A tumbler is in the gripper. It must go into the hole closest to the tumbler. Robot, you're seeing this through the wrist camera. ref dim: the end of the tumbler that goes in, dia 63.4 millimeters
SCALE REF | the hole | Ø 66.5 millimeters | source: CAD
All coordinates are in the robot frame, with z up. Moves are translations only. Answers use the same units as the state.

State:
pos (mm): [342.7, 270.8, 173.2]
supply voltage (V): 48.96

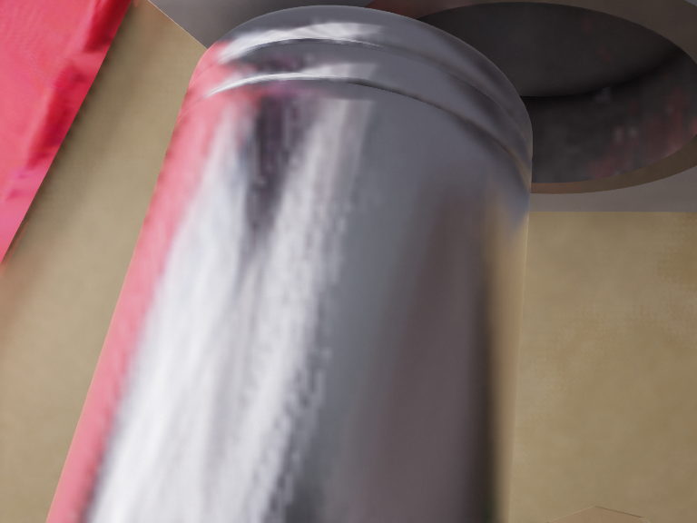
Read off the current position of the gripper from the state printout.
[342.7, 270.8, 173.2]
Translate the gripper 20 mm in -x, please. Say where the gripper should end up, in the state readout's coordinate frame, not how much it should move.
[322.7, 270.8, 173.2]
